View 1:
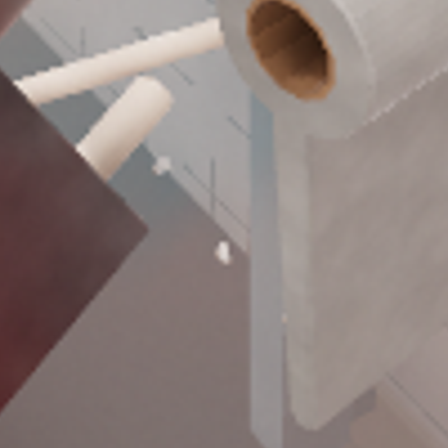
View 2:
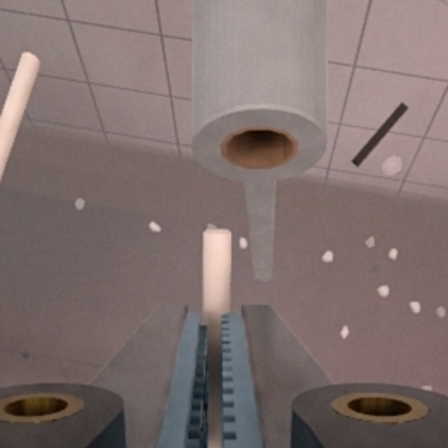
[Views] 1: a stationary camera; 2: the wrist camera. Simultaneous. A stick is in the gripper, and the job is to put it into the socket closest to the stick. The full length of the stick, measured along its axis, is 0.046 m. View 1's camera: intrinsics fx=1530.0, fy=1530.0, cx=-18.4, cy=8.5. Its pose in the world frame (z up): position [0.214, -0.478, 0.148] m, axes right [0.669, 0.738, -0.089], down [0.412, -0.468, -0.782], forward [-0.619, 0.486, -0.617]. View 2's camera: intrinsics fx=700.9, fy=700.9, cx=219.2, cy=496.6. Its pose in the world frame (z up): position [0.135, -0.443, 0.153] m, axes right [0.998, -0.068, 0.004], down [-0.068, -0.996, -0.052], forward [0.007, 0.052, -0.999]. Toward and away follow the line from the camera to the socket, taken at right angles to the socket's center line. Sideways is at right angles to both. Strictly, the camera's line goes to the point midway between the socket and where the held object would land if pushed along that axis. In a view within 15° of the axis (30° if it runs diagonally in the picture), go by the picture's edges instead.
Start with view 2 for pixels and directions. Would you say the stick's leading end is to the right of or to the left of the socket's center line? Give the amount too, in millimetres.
left, 6.1 mm

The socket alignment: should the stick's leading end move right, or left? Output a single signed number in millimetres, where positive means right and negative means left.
6.1

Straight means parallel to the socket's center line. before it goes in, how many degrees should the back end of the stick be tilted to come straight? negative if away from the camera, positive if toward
+27°

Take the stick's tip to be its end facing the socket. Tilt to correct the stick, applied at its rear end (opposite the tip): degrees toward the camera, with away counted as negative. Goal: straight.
27°

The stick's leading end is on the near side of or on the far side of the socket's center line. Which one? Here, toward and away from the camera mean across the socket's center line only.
far side

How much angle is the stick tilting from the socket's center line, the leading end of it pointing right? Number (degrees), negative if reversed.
1

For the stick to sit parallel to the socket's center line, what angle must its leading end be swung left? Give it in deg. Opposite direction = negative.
1
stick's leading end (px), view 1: [159, 87]
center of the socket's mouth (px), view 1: [289, 47]
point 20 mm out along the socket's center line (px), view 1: [131, 148]
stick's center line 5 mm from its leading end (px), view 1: [124, 126]
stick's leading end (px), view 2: [217, 229]
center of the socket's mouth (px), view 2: [259, 149]
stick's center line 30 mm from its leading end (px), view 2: [215, 424]
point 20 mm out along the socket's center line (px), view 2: [258, 284]
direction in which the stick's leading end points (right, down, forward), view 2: [0.01, -0.92, -0.40]
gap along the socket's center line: 11.1 mm
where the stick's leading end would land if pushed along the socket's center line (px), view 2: [217, 156]
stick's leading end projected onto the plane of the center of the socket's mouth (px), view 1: [242, 35]

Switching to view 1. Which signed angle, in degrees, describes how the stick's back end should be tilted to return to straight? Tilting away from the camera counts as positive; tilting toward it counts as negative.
-21°

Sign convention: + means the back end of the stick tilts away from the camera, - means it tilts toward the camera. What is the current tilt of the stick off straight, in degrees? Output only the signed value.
+21
